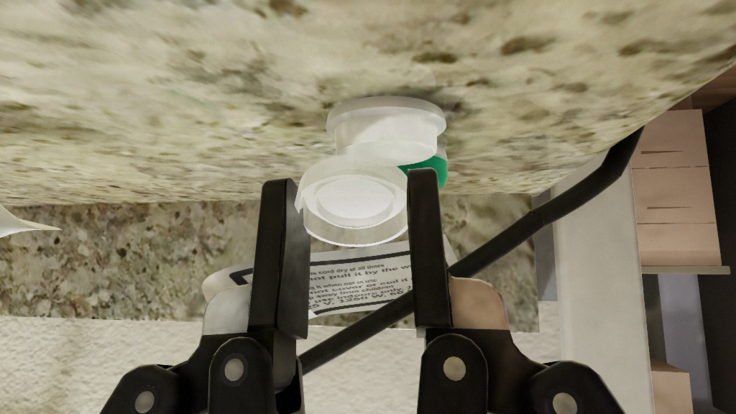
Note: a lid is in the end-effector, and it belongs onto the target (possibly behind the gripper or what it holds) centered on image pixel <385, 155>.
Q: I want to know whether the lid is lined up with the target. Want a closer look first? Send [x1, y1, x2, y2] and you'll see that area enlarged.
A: [220, 60, 490, 330]
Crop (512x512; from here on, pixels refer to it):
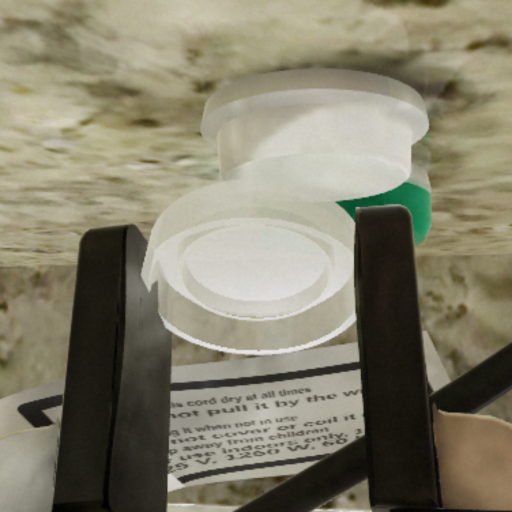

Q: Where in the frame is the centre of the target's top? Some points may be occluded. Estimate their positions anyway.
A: (314, 180)

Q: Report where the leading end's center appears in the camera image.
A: (256, 254)

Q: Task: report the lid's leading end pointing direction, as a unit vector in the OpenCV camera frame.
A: [0.01, -0.81, 0.59]

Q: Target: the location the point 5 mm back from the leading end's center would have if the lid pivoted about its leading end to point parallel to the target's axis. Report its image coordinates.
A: (255, 288)

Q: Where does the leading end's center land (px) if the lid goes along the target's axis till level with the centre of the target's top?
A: (256, 187)

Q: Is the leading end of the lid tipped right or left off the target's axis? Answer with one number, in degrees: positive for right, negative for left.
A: 0

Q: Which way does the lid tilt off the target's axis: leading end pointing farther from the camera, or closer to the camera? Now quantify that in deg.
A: farther, 28°

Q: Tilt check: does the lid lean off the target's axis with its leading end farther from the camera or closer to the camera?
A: farther

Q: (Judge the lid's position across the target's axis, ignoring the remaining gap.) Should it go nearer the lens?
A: Yes

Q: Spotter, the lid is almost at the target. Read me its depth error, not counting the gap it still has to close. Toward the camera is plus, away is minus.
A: -3 mm
